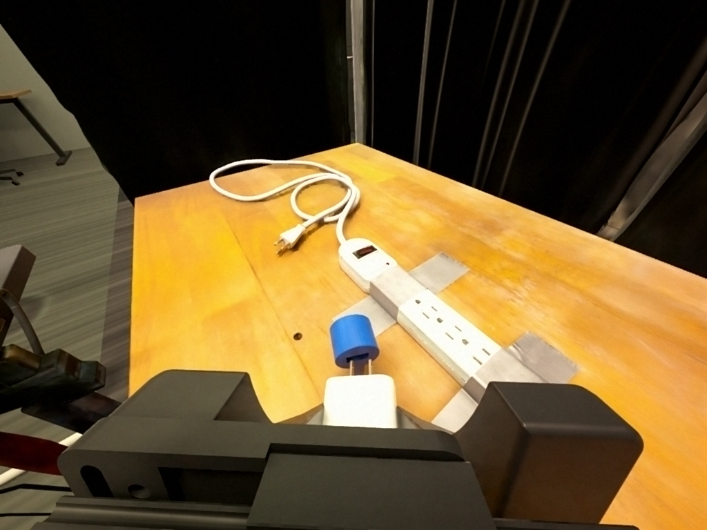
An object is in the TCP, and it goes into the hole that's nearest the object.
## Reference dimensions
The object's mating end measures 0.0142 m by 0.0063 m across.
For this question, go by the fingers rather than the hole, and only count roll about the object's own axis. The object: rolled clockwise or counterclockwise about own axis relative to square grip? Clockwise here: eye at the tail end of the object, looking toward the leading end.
counterclockwise
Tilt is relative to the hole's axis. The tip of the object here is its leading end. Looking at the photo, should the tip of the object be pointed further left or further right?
It should be pointed further left.
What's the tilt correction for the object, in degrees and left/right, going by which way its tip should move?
15° left
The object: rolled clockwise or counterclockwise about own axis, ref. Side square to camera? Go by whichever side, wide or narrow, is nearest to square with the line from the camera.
counterclockwise
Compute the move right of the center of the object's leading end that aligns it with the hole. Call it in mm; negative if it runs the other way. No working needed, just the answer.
-2
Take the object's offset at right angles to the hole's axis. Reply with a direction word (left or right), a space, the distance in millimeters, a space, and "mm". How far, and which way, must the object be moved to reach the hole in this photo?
left 2 mm
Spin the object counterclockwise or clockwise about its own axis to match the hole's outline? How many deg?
clockwise, 11°
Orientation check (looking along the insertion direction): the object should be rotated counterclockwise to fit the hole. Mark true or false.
False
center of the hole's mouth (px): (357, 357)
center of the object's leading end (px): (361, 360)
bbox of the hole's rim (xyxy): [346, 352, 368, 363]
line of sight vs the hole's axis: 66°
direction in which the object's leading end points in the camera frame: [0.04, -0.66, 0.75]
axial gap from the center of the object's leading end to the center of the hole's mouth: 2 mm
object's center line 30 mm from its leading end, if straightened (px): (373, 408)
